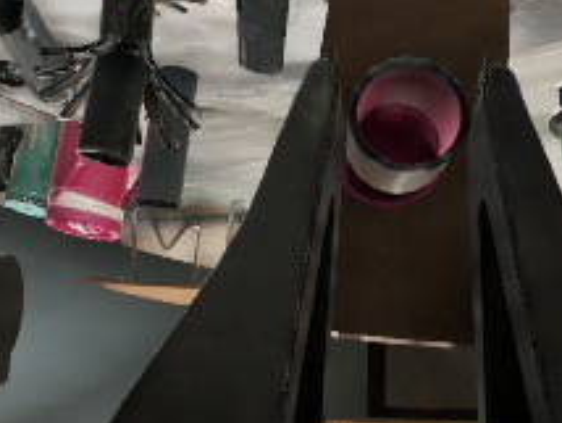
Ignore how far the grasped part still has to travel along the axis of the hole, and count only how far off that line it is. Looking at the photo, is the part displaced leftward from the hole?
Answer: No
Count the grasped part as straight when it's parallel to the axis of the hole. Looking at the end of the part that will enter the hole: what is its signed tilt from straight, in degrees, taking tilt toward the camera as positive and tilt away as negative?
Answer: -8°
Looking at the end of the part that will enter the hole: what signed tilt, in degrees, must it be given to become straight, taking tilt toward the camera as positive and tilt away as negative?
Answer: 8°
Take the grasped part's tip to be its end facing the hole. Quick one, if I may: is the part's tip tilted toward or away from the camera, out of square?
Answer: Away
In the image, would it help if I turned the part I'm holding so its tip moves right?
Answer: Yes
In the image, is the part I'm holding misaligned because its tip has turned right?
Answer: No
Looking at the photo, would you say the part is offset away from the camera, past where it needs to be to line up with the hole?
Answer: No
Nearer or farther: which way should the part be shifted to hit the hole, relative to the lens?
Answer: Farther
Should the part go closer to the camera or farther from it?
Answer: Farther
